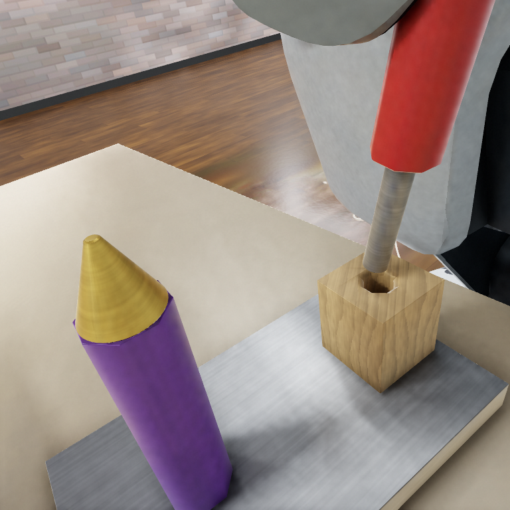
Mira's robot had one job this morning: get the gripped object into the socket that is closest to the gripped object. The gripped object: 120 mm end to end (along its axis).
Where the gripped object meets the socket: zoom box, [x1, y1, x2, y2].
[320, 160, 450, 290]
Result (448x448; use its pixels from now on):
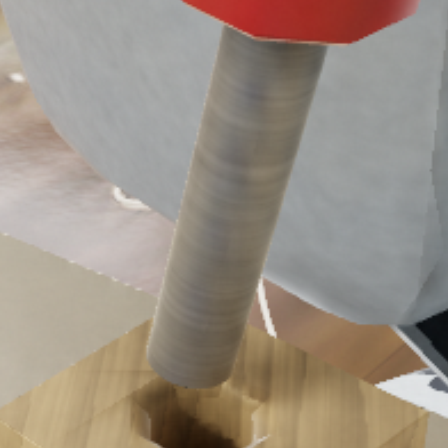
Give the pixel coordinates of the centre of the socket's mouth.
[201, 412]
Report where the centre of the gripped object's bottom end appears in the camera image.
[188, 363]
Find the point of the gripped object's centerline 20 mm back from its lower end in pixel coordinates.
[232, 198]
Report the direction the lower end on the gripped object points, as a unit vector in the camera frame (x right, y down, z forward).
[0.00, 0.76, 0.65]
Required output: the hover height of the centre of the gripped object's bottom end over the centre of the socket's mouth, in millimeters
5.0
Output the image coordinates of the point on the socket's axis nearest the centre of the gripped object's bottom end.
[203, 372]
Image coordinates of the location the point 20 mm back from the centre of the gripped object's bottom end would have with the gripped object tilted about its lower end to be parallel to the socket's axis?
[192, 188]
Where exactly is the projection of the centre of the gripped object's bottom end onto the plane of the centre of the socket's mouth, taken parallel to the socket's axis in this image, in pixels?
[187, 403]
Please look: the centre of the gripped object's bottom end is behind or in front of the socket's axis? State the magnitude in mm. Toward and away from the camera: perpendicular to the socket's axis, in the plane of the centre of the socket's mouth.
1.4 mm behind
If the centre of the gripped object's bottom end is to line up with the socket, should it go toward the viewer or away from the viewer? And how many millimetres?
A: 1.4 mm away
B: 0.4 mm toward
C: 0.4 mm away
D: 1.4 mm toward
D
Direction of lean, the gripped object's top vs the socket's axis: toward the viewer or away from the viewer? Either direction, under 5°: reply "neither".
neither
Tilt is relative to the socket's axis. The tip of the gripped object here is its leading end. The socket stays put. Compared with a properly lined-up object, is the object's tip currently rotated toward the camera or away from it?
The tip is rotated 3.6° away from the camera.
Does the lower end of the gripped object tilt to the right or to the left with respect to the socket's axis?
left
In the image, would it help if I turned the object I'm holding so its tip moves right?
Yes
